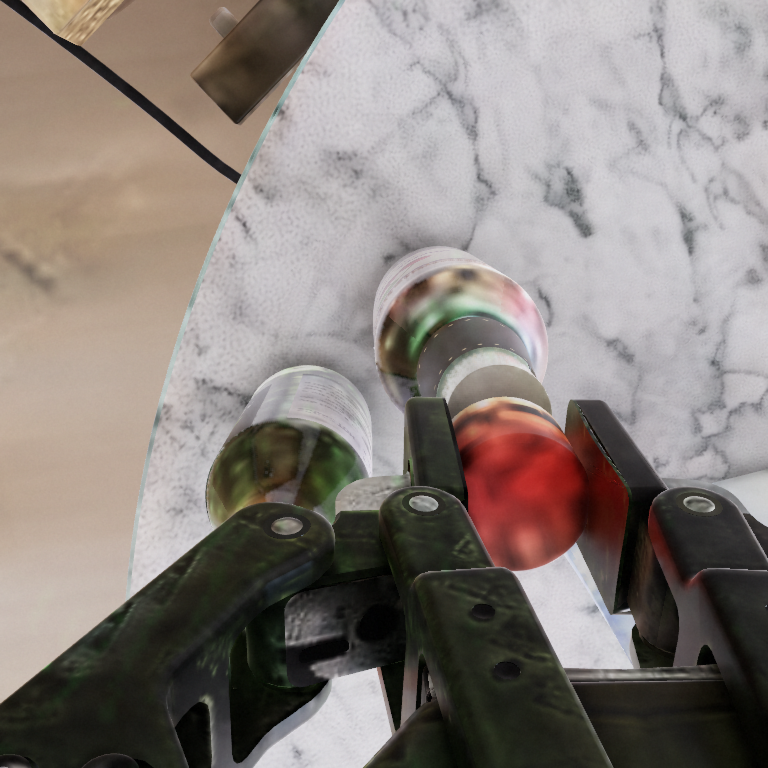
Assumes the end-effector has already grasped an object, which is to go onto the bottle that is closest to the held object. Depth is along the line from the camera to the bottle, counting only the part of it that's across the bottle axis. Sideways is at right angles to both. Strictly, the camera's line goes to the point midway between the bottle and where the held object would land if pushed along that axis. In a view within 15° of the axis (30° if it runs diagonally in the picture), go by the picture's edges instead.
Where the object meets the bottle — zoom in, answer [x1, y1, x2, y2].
[380, 350, 610, 580]
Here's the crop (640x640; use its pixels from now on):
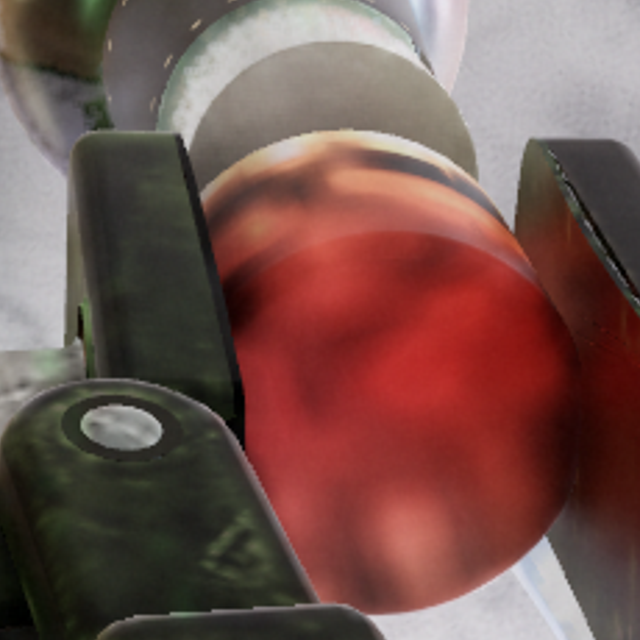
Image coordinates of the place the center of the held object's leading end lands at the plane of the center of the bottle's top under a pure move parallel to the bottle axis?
(311, 255)
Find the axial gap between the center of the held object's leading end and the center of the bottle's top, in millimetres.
13
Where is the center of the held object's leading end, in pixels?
(337, 307)
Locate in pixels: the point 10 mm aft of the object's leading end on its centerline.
(362, 363)
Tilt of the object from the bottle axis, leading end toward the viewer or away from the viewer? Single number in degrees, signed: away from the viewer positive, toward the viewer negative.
-4
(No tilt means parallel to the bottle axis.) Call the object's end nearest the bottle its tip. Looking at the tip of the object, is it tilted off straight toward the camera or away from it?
Toward
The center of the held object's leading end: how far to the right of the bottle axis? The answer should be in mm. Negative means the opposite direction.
-4
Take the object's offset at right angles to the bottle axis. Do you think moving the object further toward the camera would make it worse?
No
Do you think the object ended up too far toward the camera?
No
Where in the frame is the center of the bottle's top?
(331, 186)
